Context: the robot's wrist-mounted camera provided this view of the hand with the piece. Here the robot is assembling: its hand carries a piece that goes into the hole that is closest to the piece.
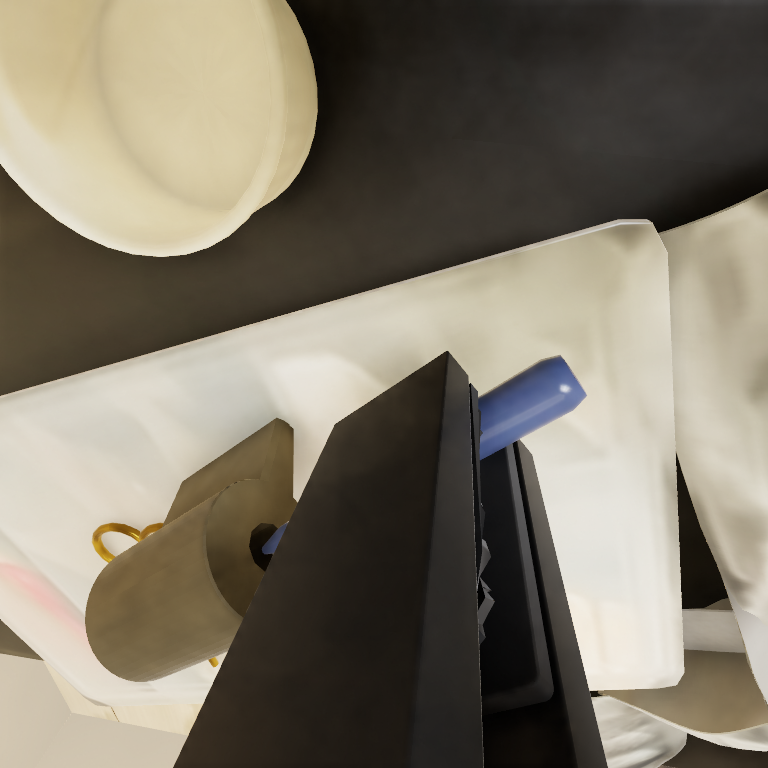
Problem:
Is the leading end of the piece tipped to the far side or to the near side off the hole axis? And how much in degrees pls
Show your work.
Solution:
If it were straight, the piece would be seen about 45° from end-on
It's seen about 44° from end-on
Its back end leans 45 - 44 = 1° to the near side, so its leading end points to the far side
So: Far side, 1 deg
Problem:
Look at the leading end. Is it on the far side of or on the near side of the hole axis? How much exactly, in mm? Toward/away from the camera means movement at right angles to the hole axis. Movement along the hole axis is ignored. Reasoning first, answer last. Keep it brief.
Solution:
Leading end at (265, 550), hole at (269, 547)
Gap along the axis ≈ 2.0 mm
Pushed straight in, it lands at (259, 553)
Its miss has a component of 11.8 px to the near side
Scale that way ≈ 3.21 px/mm
Offset = 11.8 / 3.21 = 3.7 mm
So: Near side, 3.7 mm
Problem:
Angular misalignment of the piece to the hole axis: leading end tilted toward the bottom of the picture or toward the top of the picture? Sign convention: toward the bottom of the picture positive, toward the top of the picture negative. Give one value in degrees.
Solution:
2
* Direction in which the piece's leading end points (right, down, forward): [-0.76, 0.52, 0.39]
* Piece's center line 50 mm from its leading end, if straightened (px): (444, 457)
